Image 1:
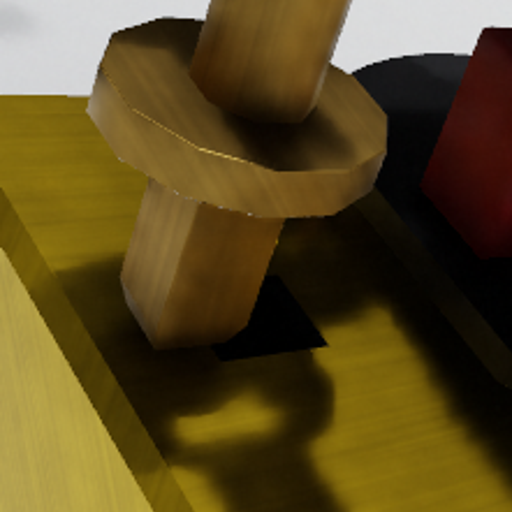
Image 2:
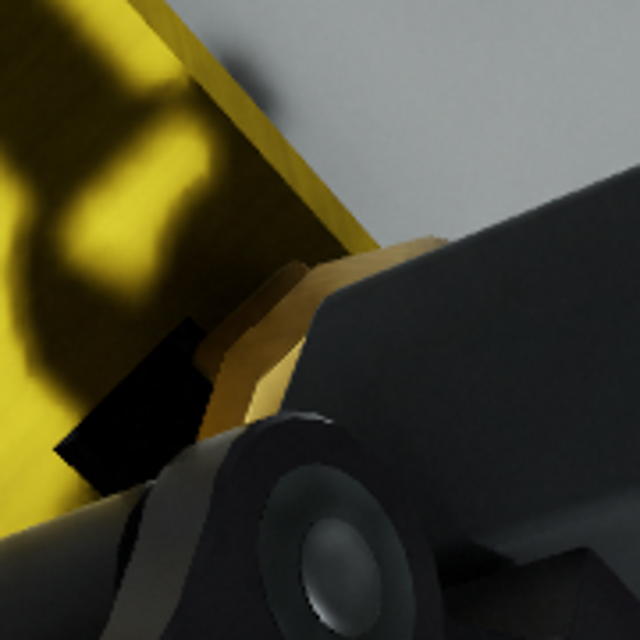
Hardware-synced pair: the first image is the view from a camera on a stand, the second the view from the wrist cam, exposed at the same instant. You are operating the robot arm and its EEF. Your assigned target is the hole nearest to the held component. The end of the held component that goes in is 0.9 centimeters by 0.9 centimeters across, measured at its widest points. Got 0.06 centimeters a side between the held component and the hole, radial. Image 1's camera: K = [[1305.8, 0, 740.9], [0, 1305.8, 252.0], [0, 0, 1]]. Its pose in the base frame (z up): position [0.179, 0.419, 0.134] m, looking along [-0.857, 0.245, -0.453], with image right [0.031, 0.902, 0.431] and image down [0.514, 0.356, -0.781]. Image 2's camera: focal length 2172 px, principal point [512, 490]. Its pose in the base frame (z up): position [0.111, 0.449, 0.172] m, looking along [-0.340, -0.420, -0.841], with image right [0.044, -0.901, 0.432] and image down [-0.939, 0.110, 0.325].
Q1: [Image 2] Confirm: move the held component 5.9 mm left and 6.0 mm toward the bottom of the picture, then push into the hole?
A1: Yes. It's already straight, so go ahead.
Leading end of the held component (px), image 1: [176, 324]
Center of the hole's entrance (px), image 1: [250, 316]
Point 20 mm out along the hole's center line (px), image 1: [305, 156]
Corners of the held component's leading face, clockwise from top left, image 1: [118, 301], [199, 294], [233, 346], [151, 356]
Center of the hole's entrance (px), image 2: [182, 442]
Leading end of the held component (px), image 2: [272, 344]
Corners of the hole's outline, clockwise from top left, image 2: [64, 448], [187, 327], [294, 437], [176, 554]
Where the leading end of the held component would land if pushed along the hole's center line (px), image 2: [267, 340]
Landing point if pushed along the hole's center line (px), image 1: [174, 331]

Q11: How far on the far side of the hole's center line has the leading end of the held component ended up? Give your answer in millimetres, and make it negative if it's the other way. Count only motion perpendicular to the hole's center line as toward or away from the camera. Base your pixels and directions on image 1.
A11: -5.5

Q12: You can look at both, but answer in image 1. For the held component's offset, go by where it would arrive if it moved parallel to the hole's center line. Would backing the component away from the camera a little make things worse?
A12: No
